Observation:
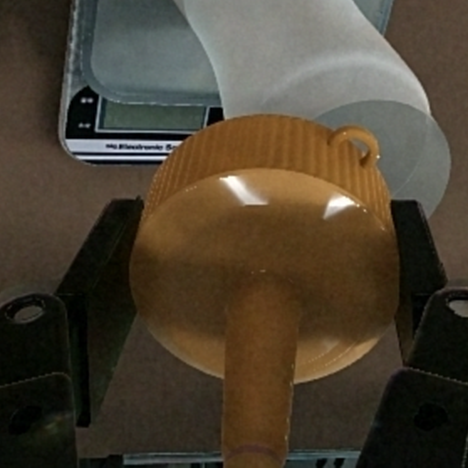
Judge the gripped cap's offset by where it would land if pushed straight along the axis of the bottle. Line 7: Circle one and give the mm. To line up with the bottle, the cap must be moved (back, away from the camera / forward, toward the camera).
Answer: Back, away from the camera, 8.6 mm

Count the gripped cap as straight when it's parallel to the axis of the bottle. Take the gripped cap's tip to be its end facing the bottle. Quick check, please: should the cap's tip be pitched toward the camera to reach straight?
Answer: Yes

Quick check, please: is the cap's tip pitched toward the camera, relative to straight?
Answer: No

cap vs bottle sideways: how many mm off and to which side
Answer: 21.0 mm, left

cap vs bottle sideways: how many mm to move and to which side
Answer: 21.0 mm, right

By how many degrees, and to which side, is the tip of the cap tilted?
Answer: 13° to the right
